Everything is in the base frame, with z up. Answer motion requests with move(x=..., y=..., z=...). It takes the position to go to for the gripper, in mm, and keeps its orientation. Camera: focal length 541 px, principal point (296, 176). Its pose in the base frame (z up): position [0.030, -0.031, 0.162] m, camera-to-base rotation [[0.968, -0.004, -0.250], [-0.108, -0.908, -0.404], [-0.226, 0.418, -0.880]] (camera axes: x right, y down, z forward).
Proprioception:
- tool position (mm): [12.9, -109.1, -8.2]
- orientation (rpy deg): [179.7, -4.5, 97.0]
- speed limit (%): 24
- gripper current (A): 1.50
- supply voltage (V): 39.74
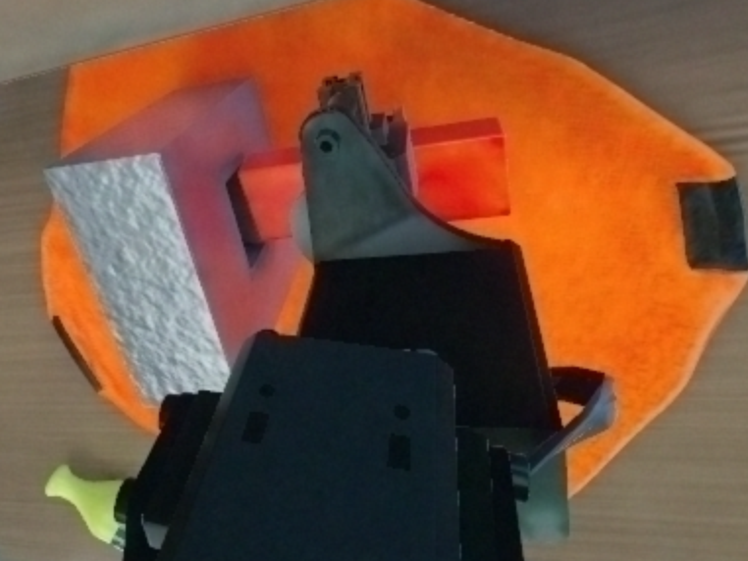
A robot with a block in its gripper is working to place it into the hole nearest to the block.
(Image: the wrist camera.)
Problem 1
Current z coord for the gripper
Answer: -8.2
